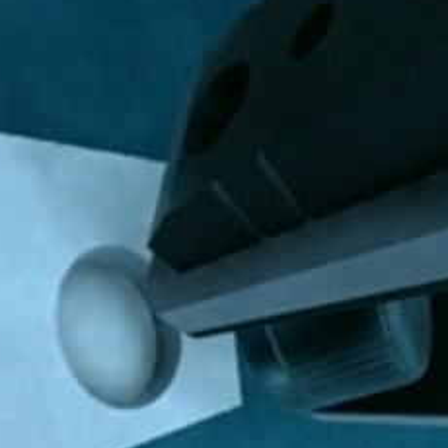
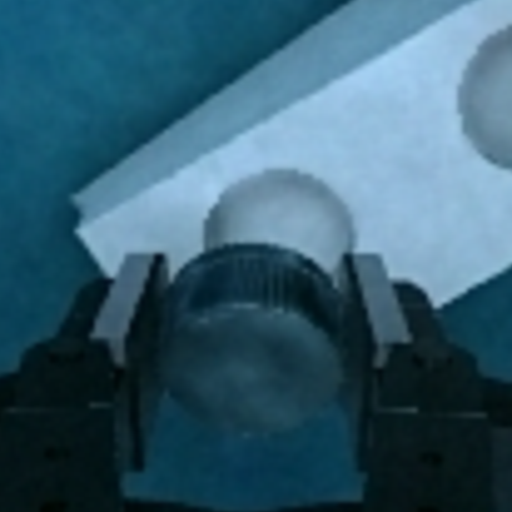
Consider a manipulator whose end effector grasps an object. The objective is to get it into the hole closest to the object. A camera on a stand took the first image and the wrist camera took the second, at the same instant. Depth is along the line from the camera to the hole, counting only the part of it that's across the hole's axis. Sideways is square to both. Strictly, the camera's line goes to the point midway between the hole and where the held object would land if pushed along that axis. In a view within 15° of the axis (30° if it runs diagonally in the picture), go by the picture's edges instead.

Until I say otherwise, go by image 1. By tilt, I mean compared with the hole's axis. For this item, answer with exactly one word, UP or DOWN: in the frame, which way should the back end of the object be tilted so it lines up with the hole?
DOWN
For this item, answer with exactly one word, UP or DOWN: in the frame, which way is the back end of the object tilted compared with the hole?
UP
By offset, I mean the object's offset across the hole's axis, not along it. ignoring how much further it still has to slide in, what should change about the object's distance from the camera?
make it closer
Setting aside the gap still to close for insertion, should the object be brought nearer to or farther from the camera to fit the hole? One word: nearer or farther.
nearer
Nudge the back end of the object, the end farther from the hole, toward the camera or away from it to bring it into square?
Toward the camera
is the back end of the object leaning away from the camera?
yes
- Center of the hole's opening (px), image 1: (126, 332)
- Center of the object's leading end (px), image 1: (282, 310)
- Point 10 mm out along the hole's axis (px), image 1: (157, 323)
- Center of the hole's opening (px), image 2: (279, 242)
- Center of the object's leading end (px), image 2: (252, 313)
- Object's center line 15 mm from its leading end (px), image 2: (250, 373)
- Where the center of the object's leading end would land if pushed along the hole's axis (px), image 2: (252, 243)
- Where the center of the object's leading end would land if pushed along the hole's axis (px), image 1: (146, 342)
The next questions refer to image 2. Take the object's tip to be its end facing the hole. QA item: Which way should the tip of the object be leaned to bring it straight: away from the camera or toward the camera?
The tip should be leaned 14° away from the camera.
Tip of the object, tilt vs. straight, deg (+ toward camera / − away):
14°
